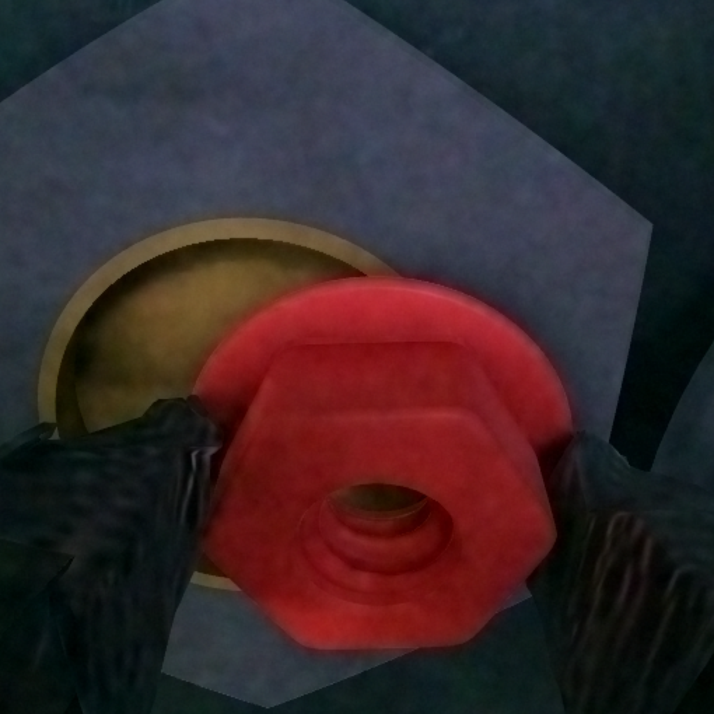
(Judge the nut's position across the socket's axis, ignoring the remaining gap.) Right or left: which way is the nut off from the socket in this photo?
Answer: It's off to the right.
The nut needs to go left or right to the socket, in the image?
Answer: Left
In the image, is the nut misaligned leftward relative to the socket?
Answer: No
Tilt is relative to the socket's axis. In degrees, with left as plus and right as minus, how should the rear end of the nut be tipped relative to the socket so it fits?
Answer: -8°
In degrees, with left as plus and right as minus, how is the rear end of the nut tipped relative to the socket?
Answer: +8°
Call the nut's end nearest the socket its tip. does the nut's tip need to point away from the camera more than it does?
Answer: yes
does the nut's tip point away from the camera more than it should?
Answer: no
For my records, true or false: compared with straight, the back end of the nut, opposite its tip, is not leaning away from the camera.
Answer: False
